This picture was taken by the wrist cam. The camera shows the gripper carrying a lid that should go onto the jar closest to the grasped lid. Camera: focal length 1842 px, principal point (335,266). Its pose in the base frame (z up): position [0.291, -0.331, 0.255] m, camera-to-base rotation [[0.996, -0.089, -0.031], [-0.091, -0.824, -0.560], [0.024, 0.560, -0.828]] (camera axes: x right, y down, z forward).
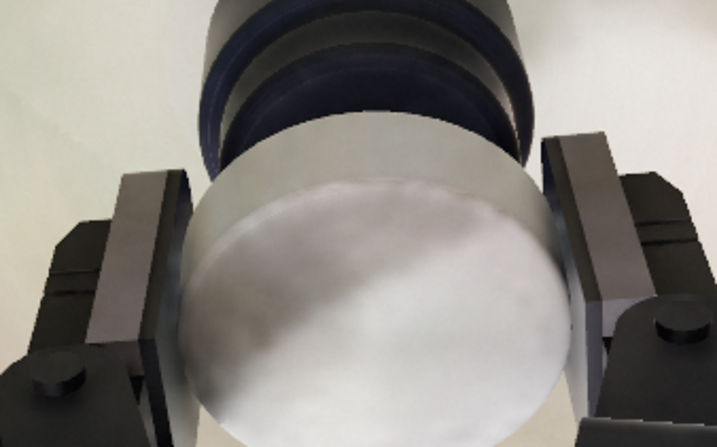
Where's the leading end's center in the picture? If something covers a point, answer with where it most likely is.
(371,264)
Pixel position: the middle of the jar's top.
(370,187)
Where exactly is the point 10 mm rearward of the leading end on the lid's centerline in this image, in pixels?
(374,326)
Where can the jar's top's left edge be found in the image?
(219,198)
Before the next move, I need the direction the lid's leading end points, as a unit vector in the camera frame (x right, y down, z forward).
[-0.02, -0.63, 0.78]
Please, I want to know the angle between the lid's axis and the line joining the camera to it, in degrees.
39°
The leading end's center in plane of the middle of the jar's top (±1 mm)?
no
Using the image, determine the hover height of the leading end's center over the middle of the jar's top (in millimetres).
15.3 mm
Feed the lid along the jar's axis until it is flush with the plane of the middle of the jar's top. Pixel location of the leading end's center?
(365,189)
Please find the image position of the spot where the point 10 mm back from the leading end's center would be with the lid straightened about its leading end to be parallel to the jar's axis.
(375,319)
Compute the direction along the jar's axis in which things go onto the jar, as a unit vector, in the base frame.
[0.00, 0.00, -1.00]
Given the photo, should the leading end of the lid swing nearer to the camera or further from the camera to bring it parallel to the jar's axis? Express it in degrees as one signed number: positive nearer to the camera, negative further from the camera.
-5
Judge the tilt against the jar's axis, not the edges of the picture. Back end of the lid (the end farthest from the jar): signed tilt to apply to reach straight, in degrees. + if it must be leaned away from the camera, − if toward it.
-5°
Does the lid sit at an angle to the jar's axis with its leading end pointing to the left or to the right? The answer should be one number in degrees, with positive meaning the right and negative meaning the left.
1
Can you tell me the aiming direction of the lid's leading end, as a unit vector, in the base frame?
[0.01, 0.08, -1.00]
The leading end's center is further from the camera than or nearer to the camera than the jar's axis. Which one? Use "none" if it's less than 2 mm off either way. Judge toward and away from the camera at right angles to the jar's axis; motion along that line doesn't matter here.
none
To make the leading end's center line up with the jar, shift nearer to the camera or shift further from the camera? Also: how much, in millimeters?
nearer, 0.2 mm
